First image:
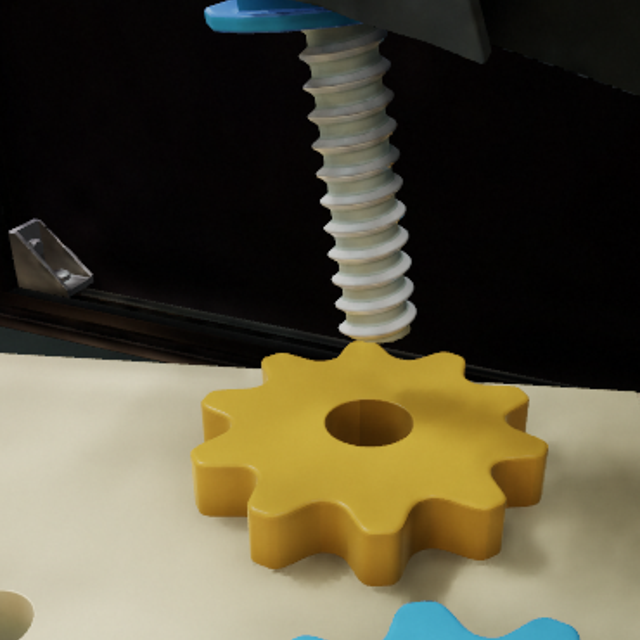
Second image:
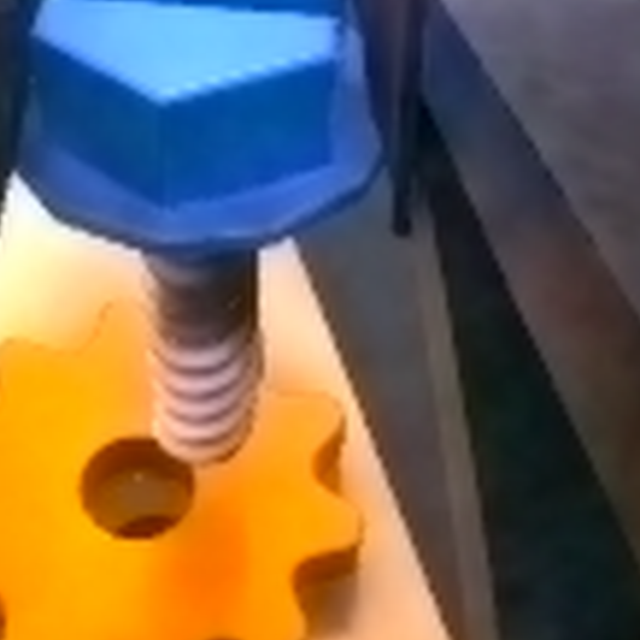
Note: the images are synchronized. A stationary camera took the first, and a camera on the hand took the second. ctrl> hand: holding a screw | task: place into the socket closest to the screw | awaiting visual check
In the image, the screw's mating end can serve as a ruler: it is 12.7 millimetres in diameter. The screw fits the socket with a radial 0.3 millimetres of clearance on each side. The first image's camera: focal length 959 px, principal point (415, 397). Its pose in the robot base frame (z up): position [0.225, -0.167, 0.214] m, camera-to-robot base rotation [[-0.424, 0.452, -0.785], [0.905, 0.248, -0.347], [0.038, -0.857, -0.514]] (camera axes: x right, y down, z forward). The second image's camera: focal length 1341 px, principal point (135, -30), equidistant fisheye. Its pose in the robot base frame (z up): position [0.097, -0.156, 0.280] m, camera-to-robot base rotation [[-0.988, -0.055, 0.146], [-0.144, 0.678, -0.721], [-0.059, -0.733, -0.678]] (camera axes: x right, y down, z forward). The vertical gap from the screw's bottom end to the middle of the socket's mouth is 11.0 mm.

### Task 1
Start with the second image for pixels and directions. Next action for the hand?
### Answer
Swing the screw's tail end 8.1° toward the camera, pivoting on its lower end. Shift the screw 8.4 mm left and 1.6 mm toward the camera. Then guide it straight in.
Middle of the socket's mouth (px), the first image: (369, 421)
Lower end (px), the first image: (374, 332)
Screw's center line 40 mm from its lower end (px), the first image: (340, 62)
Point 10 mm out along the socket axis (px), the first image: (370, 364)
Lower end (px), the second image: (205, 426)
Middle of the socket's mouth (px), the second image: (136, 487)
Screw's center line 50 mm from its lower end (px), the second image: (195, 75)
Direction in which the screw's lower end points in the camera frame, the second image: [0.05, 0.82, 0.57]
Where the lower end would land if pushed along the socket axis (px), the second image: (206, 469)
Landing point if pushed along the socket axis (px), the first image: (373, 393)
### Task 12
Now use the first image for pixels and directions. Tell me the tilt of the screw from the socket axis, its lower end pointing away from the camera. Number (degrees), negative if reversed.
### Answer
-2.9
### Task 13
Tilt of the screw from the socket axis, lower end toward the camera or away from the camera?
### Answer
Toward
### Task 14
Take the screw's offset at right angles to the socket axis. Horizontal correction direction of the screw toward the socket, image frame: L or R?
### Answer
L
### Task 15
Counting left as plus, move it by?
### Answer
0.6 mm
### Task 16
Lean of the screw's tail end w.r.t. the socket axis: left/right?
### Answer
Left
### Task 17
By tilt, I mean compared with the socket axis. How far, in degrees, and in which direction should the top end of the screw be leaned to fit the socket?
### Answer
7.6° to the right
